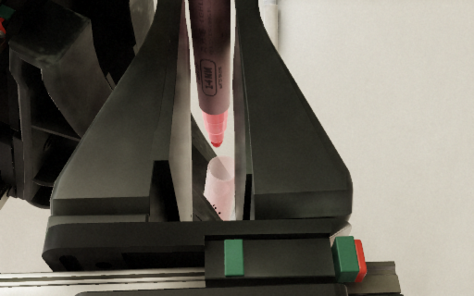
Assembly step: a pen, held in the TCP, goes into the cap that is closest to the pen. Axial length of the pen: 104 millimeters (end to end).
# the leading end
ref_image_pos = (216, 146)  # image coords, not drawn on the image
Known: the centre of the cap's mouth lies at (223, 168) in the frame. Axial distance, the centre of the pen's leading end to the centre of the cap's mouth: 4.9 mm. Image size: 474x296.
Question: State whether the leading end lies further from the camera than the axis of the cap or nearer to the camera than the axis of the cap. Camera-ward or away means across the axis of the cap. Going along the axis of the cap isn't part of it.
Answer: further

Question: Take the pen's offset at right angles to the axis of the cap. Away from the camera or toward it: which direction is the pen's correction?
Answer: Toward the camera.
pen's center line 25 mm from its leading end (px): (214, 106)
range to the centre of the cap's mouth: 20.4 cm
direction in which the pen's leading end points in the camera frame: [0.00, 0.58, 0.82]
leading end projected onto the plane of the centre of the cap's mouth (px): (215, 153)
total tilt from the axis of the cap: 6 deg
